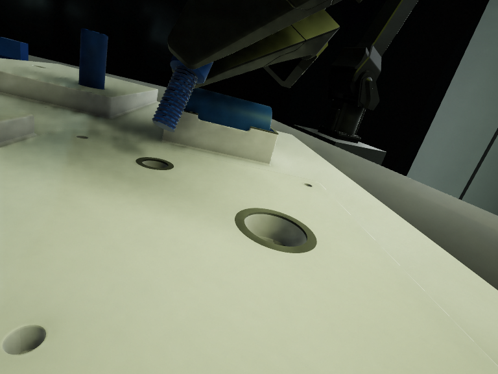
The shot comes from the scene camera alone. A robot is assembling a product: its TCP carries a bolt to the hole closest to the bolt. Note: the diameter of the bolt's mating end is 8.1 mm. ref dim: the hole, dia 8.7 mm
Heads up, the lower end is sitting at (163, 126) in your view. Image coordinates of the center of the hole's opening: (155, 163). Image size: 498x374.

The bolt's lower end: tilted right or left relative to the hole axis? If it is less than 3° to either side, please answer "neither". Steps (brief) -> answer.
Lower end at (163, 126)
20 mm back along its center line: (186, 73)
If it were straight, that would be at (172, 62)
The difference has a component of 16.8 px right
At about 3.25 px/mm, that's 16.8 / 3.25 = 5.2 mm
Its rear end leans asin(5.2 / 20) = 15° that way, so its lower end points left
So: Left

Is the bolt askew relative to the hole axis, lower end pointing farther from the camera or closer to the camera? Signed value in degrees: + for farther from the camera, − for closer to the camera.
-23

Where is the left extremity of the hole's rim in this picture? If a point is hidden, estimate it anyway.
(141, 161)

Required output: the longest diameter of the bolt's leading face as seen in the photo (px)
26 px

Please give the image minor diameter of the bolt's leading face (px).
5 px

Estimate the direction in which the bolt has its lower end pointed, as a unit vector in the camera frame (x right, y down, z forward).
[-0.37, 0.92, -0.13]

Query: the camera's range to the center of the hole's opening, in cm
10.1 cm

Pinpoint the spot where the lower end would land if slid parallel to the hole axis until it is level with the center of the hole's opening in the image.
(157, 163)

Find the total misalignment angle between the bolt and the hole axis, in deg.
27°
